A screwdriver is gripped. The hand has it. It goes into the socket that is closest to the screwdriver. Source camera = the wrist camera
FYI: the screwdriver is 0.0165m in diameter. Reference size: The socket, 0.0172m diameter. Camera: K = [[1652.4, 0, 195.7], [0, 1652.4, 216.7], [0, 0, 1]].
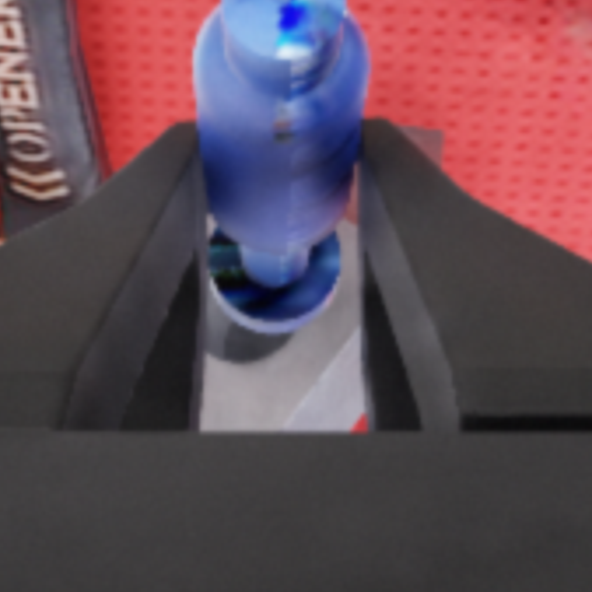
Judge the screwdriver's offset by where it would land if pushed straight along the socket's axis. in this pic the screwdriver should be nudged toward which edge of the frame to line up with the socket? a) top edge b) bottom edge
a
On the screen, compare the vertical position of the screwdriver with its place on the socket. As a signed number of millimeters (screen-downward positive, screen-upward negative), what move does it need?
-2.3 mm
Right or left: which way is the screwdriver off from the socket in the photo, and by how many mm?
Right, 8.3 mm
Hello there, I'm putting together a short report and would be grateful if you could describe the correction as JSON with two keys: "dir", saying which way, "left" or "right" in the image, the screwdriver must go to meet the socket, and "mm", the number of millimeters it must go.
{"dir": "left", "mm": 8.3}
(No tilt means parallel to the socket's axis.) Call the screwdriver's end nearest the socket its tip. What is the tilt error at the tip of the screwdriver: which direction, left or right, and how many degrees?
Left, 13°
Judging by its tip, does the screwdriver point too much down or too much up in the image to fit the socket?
up
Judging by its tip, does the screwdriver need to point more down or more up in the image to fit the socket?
down
